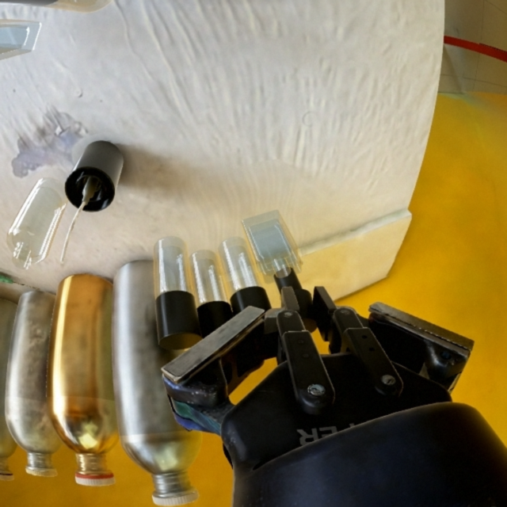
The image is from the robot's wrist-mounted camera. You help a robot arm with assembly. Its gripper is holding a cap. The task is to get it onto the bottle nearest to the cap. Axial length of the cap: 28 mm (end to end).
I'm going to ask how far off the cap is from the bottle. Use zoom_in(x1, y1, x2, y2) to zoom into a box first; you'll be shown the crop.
zoom_in(250, 240, 350, 340)
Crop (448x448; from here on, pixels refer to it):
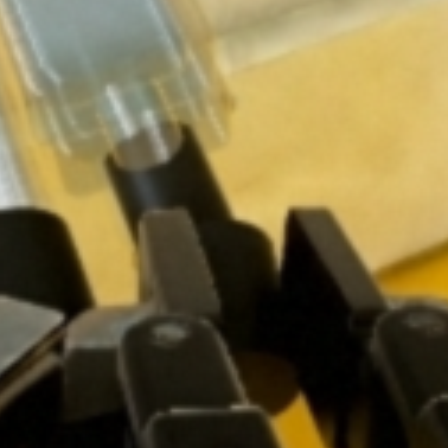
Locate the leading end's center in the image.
(218, 261)
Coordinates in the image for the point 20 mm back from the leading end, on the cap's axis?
(234, 354)
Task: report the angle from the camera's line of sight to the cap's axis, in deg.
47 degrees
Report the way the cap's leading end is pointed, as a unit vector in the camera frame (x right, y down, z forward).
[0.00, -0.58, 0.81]
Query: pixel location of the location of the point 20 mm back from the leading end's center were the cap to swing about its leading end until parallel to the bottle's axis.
(263, 366)
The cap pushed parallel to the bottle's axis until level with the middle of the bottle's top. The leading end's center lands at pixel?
(169, 150)
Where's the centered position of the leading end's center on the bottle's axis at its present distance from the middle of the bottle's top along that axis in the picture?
(197, 261)
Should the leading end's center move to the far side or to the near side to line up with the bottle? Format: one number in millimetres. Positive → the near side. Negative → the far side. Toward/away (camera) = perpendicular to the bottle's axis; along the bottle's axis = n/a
3.4
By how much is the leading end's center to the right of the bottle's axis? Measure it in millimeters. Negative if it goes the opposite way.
3.1
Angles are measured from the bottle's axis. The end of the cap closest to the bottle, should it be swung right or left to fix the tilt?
It should be swung left.
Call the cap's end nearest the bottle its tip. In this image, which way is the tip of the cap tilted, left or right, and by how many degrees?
Right, 10 degrees
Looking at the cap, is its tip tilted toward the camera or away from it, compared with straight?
away
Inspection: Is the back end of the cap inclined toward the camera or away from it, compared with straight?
The back end is inclined 19° toward the camera.
